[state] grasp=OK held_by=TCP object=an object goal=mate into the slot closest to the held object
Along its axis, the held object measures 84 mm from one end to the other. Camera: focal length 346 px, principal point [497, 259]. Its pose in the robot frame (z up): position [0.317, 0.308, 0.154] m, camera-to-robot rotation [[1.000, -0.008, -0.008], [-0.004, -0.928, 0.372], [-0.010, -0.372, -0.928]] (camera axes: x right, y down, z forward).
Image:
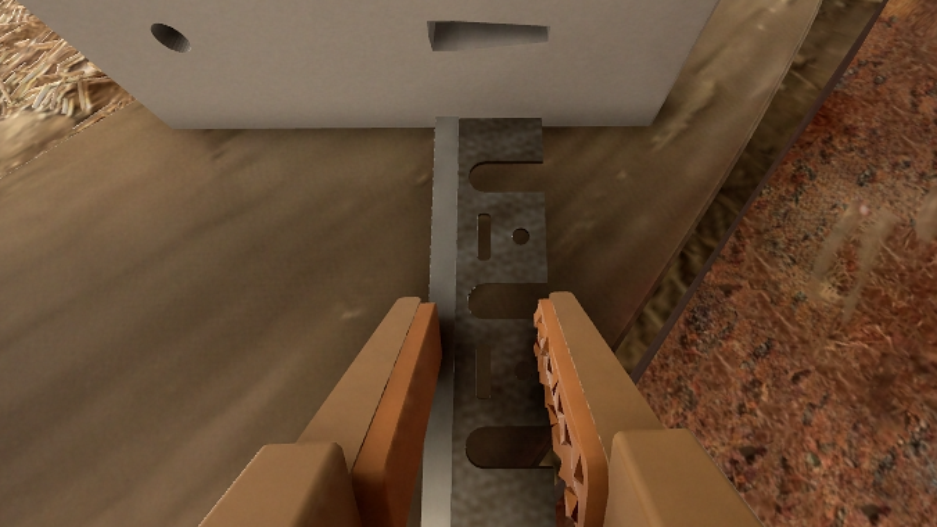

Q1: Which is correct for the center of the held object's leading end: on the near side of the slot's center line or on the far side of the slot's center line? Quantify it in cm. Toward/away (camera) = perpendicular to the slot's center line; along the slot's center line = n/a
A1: Far side, 0.45 cm
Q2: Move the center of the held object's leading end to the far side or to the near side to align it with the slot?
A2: Near side
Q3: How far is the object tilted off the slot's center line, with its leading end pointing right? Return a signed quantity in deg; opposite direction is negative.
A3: 0
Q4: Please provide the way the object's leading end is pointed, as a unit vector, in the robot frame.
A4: [0.00, 0.99, 0.17]
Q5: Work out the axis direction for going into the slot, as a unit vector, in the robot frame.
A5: [0.00, 1.00, 0.00]
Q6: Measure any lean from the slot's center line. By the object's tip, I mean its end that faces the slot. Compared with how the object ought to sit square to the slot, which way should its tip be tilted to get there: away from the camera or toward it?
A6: Away from the camera
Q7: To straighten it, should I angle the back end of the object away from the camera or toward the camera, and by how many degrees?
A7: Toward the camera, 10 degrees
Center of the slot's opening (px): [488, 36]
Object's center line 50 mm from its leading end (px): [488, 340]
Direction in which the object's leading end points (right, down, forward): [-0.01, -0.98, 0.21]
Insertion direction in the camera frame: [0.00, -0.93, 0.37]
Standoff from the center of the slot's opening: 2.20 cm
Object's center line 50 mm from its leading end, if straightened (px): [486, 337]
